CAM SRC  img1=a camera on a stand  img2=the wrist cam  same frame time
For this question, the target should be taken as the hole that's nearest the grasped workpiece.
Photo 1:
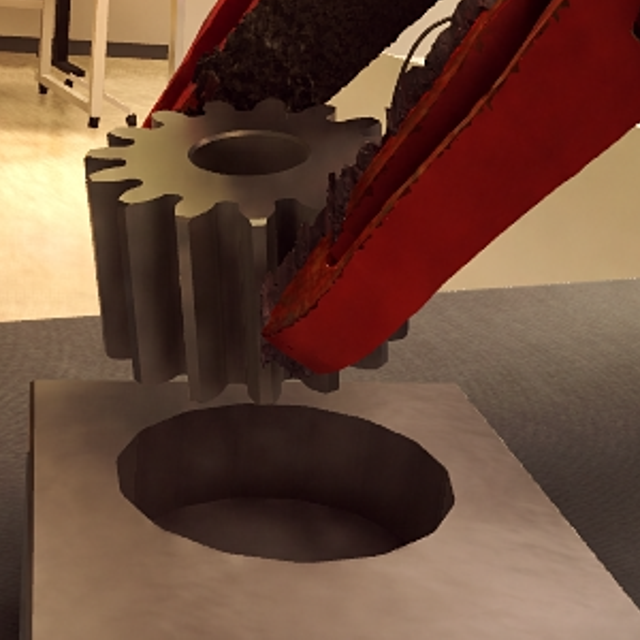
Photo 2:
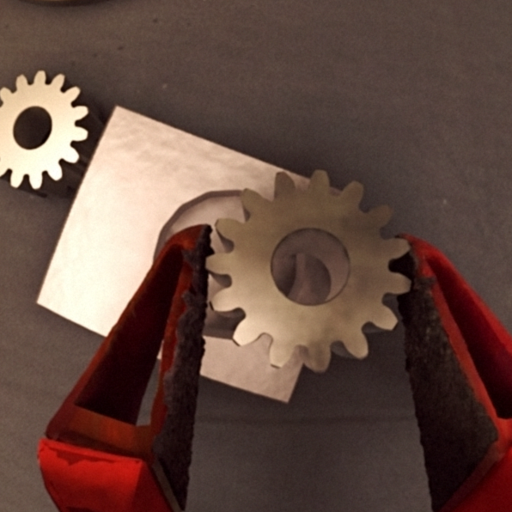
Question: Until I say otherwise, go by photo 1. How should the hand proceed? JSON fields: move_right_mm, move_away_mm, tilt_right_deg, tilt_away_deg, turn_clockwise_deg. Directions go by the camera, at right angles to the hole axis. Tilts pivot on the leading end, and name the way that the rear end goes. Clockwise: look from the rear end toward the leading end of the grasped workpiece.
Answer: {"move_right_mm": 6.2, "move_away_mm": -17.5, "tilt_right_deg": 7, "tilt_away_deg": 10, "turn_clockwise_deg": 0}
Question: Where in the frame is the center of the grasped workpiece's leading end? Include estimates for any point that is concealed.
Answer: [257, 321]
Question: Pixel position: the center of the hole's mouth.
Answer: [288, 472]
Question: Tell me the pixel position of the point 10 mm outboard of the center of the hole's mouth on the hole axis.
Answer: [296, 401]
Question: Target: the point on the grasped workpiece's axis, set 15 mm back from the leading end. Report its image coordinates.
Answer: [253, 224]
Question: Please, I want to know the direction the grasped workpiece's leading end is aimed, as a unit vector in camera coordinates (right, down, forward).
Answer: [-0.02, 0.89, 0.45]
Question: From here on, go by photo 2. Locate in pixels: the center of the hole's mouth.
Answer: [229, 264]
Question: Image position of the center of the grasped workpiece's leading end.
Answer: [301, 282]
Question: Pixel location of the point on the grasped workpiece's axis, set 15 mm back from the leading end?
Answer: [306, 274]
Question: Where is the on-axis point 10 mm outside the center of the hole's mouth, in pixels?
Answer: [229, 266]
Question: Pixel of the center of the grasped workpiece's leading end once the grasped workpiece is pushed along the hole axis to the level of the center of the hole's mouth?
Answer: [293, 279]
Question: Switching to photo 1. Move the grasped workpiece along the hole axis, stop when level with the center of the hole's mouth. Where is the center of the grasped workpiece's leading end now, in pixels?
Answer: [248, 412]
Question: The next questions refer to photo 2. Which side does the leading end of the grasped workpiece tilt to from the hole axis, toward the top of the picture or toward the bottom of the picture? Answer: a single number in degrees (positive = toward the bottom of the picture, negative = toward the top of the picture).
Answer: +11
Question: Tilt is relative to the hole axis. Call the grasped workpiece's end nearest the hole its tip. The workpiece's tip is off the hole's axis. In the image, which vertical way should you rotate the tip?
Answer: Up
